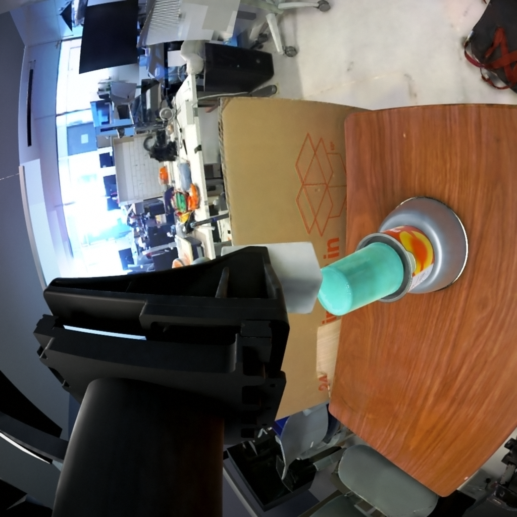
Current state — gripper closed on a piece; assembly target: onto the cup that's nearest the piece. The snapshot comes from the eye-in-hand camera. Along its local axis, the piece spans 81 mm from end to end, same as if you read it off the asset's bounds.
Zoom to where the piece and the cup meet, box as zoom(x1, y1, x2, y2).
zoom(270, 200, 430, 360)
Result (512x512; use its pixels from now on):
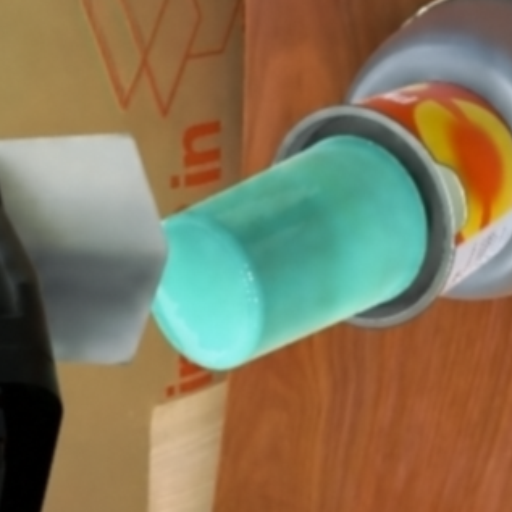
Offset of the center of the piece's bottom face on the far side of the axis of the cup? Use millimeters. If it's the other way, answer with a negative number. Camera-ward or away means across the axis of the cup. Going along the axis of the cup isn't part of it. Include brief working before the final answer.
Leading end at x=132, y=249, cup at x=196, y=294
Gap along the axis ≈ 21.5 mm
Pushed straight on, it lands at x=203, y=222
Its miss has a component of 33.1 px towards the camera
Scale that way ≈ 2.97 px/mm
Offset = 33.1 / 2.97 = 11.1 mm
=> -11.1
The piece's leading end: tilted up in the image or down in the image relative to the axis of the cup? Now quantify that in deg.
20° down
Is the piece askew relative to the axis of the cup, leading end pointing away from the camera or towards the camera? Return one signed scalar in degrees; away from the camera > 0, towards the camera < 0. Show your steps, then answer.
If it were straight, the piece would be seen about 52° from end-on
It's seen about 73° from end-on
Its back end leans 73 - 52 = 21° away from the camera, so its leading end points towards the camera
=> -21
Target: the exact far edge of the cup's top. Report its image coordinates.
x=148, y=311
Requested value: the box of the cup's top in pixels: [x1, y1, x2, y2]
[141, 214, 258, 370]
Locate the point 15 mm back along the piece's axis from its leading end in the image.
x=61, y=249
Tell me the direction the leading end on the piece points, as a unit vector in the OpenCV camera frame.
[1.00, 0.01, 0.08]
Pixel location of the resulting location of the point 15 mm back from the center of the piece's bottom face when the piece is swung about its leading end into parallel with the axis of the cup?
x=76, y=269
